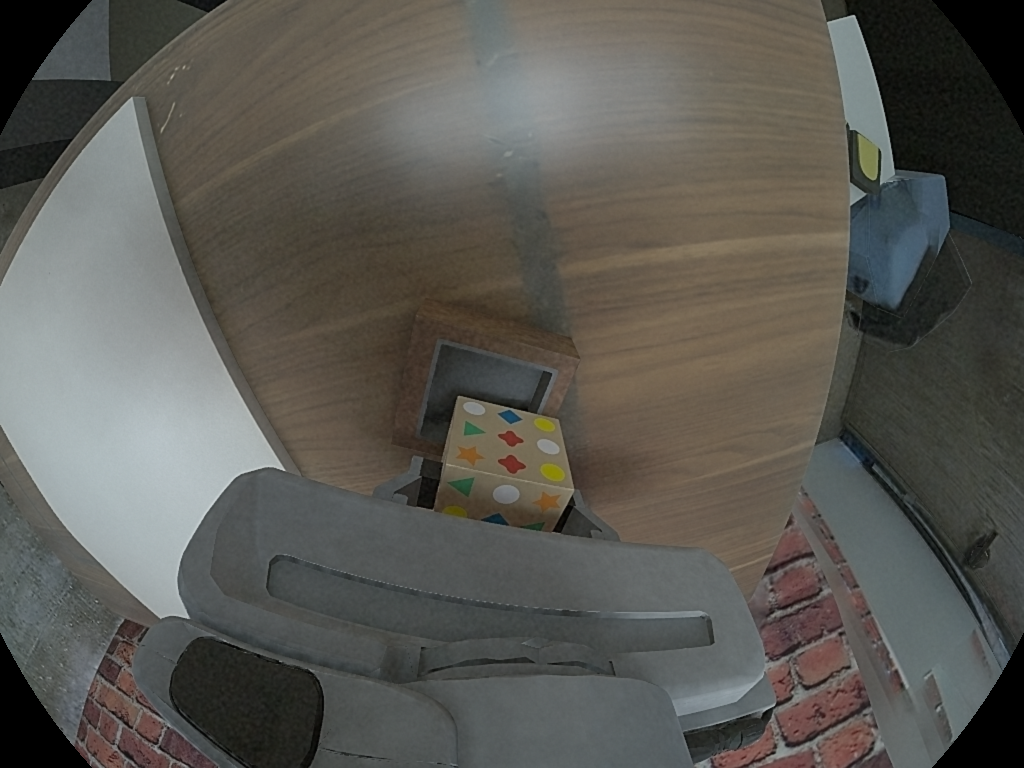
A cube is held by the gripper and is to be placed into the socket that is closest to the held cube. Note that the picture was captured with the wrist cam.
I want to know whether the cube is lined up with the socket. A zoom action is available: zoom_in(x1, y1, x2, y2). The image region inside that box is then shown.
zoom_in(340, 280, 630, 570)
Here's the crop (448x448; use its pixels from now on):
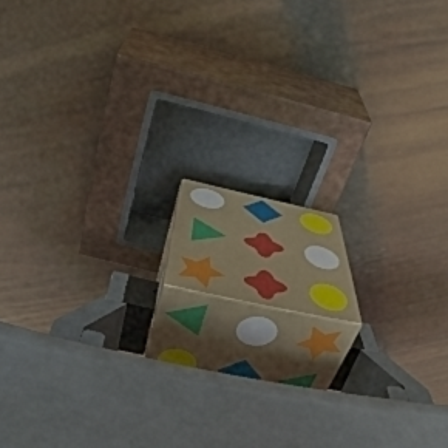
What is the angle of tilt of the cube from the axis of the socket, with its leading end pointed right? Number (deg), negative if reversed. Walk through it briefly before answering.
Leading end at (240, 258)
50 mm back along its center line: (239, 363)
If it were straight, that would be at (241, 366)
The difference has a component of 2.0 px left
At about 3.48 px/mm, that's 2.0 / 3.48 = 0.6 mm
Its rear end leans asin(0.6 / 50) = 1° that way, so its leading end points right
So: +1
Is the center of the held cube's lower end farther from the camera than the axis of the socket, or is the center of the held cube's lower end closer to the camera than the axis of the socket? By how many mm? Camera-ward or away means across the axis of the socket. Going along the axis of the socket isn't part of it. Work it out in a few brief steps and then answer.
Leading end at (240, 258), socket at (220, 194)
Gap along the axis ≈ 1.8 mm
Pushed straight in, it lands at (240, 255)
Its miss has a component of 60.5 px farther from the camera
Scale that way ≈ 2.37 px/mm
Offset = 60.5 / 2.37 = 25.5 mm
So: 25.5 mm farther
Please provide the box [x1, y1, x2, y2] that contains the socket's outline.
[123, 98, 329, 275]
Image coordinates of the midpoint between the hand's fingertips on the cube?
(238, 314)
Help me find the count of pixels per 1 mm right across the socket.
3.0
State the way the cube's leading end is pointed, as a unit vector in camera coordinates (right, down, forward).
[-0.03, -0.47, 0.88]
